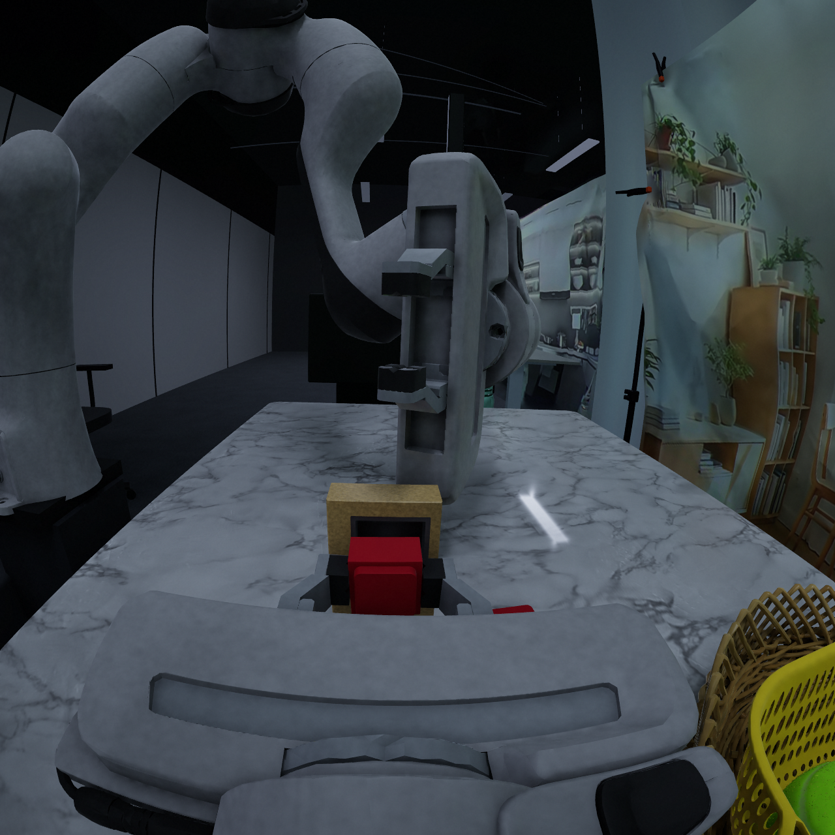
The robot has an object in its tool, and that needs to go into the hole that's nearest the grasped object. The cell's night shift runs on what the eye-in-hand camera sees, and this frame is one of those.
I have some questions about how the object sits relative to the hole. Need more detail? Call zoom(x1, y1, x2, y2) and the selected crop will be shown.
zoom(330, 500, 460, 630)
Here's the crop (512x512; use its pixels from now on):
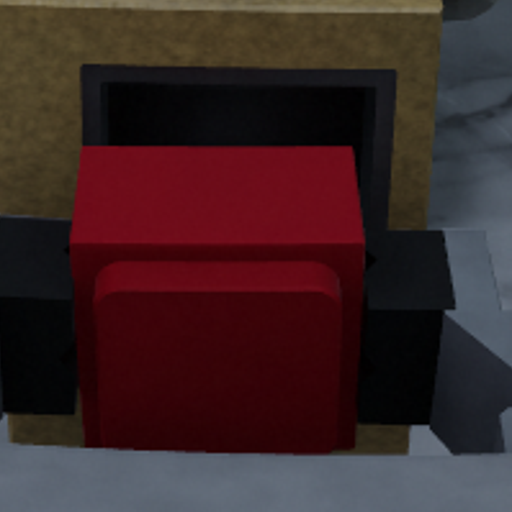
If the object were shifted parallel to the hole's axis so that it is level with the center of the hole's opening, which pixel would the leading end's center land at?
(217, 199)
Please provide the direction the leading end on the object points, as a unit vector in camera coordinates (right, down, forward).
[-0.07, -0.31, 0.95]
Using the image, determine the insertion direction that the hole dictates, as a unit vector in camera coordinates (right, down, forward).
[-0.07, -0.24, 0.97]
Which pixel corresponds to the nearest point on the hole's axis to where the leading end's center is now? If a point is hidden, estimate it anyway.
(237, 254)
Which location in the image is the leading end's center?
(217, 252)
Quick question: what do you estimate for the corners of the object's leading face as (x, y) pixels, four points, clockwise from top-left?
(81, 144), (353, 144), (345, 348), (93, 348)
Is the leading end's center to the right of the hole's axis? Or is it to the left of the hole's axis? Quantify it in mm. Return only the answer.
left, 2.4 mm
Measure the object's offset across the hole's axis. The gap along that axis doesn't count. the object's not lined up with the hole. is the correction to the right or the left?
to the right
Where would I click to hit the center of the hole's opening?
(236, 201)
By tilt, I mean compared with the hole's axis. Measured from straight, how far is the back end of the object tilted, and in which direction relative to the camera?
4°, away from the camera
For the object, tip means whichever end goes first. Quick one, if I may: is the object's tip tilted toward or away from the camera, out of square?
Toward
